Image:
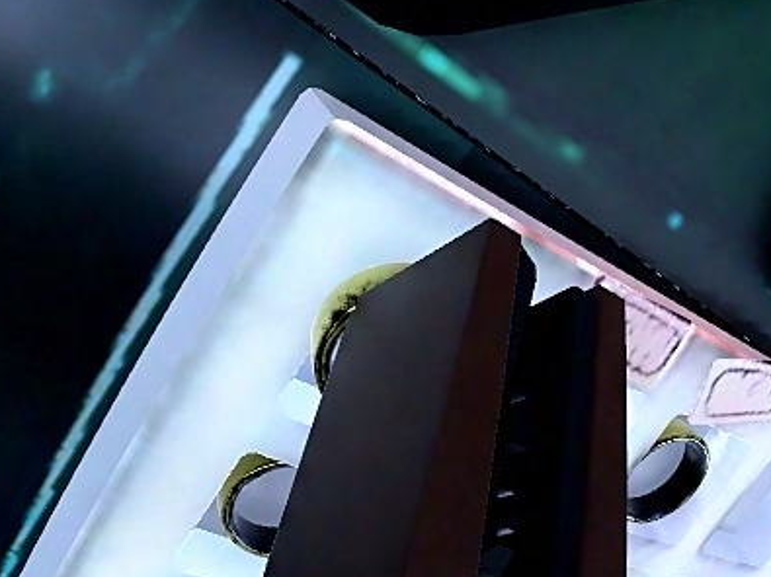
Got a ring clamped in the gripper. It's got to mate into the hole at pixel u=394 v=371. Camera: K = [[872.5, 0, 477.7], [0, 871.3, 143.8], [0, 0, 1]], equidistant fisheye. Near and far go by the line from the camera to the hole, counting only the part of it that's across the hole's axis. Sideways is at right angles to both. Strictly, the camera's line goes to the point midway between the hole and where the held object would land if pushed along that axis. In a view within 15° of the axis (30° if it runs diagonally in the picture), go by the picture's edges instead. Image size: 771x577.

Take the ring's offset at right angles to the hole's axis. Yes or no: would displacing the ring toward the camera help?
No

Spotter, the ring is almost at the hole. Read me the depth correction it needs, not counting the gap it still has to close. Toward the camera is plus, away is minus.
-12.2 mm

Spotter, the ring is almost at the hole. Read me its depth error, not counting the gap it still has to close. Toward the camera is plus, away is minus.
+12.2 mm

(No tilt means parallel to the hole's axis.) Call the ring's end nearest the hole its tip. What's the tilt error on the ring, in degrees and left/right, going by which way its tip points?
10° right

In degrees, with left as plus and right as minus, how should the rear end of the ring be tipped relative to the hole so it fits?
-10°
